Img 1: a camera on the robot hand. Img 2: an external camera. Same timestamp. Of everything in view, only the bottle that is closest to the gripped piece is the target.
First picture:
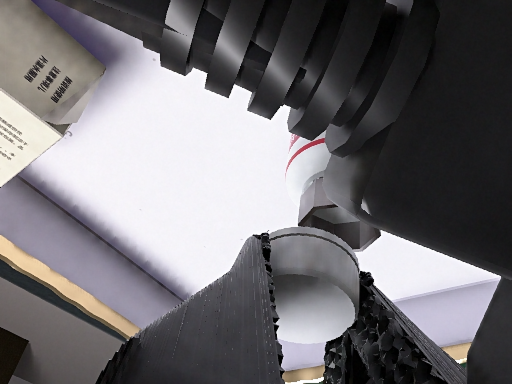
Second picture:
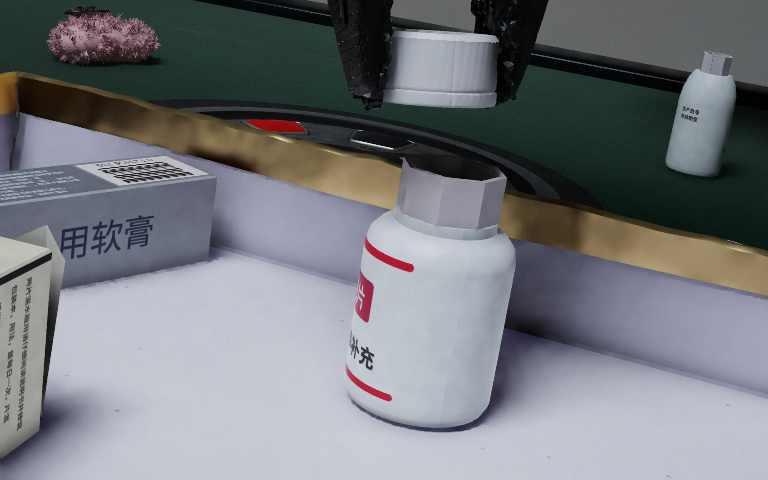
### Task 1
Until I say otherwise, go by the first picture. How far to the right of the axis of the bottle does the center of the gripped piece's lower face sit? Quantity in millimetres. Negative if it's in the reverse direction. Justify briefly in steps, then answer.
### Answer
Leading end at (303, 265), bottle at (338, 230)
Gap along the axis ≈ 15.1 mm
Pushed straight on, it lands at (307, 223)
Its miss has a component of 31.6 px left
Scale that way ≈ 3.43 px/mm
Offset = 31.6 / 3.43 = 9.2 mm
So: -9.2

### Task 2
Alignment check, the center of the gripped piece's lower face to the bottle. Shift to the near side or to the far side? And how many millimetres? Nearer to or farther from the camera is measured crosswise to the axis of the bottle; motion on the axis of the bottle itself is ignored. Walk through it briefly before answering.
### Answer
The first picture: leading end at (303, 265), bottle at (338, 230)
The second picture: leading end at (429, 101), bottle at (454, 167)
Let g be the gap along the axis, d the offset away from the first picture's camera, and s the offset to the right in the first picture
s ≈ -9.2 mm
In the first picture it looks 10.2 mm out along the axis: 0.78 g + 0.63 d + 0.03 s = 10.2
In the second picture it looks 13.6 mm out along the axis: 0.97 g - 0.17 d + 0.16 s = 13.6
Solving: g = 15.2 mm, d = -2.1 mm
So: 2.1 mm to the far side

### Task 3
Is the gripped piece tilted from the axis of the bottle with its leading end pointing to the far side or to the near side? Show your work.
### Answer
If it were straight, the gripped piece would be seen about 55° from end-on
It's seen about 47° from end-on
Its tail end leans 55 - 47 = 8° to the near side, so its leading end points to the far side
So: far side
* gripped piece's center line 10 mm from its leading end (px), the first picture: (301, 294)
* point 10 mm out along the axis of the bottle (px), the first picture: (338, 257)
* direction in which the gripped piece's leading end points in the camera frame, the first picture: [0.15, -0.62, 0.77]
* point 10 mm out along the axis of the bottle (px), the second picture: (462, 125)
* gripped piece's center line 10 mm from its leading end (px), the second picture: (432, 56)
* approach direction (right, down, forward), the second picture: [-0.15, 0.94, 0.30]
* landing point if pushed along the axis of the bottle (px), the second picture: (418, 165)

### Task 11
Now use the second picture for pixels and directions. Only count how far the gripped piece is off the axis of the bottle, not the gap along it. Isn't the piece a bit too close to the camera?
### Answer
Yes

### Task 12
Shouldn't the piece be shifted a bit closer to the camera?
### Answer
No
